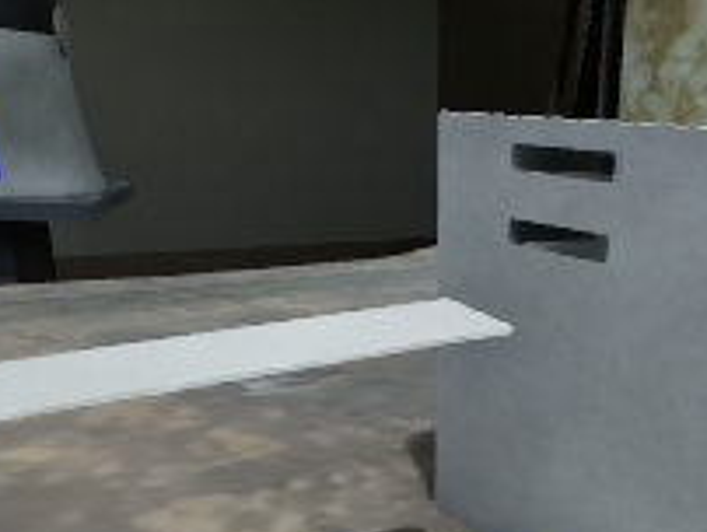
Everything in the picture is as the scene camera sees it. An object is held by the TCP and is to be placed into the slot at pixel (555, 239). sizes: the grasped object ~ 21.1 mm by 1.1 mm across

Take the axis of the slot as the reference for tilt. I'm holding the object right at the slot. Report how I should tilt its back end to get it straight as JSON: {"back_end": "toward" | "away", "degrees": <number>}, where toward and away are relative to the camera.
{"back_end": "toward", "degrees": 10.9}
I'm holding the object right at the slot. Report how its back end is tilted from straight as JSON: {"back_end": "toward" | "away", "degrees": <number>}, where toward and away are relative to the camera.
{"back_end": "away", "degrees": 10.9}
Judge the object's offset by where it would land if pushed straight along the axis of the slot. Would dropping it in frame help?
No
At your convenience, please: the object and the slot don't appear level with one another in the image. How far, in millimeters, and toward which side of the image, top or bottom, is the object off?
Toward the bottom, 10.8 mm
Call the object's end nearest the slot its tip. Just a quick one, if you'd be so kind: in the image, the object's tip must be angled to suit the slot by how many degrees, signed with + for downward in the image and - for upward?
+2.8°
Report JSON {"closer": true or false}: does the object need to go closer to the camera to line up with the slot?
{"closer": false}
